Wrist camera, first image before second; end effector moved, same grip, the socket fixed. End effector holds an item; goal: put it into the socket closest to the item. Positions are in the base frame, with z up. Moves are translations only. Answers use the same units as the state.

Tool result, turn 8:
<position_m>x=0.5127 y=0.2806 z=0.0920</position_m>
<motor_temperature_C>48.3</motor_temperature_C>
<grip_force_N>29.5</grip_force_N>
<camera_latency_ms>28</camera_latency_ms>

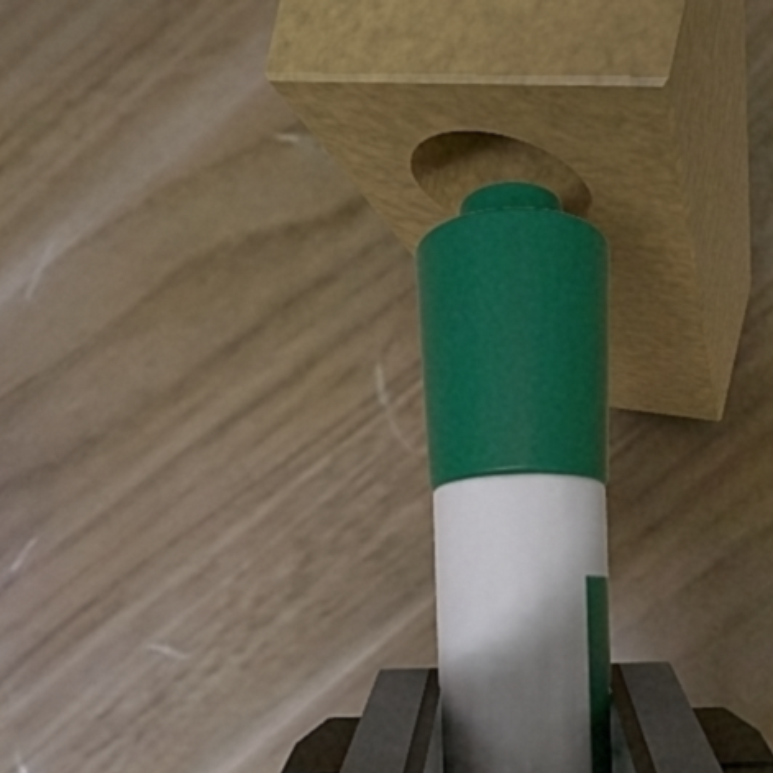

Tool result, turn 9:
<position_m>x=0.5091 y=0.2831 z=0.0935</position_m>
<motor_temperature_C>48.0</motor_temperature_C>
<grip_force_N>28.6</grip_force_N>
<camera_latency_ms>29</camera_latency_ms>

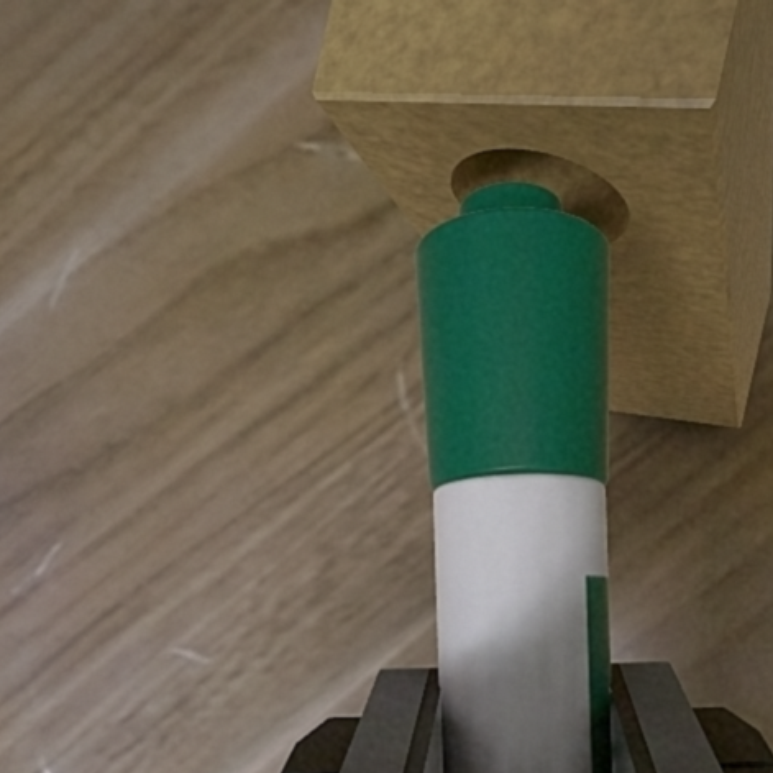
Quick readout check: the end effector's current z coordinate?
0.0935
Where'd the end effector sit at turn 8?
x=0.5127 y=0.2806 z=0.0920
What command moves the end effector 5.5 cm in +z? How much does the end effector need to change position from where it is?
x=0.0000 y=0.0000 z=0.0550
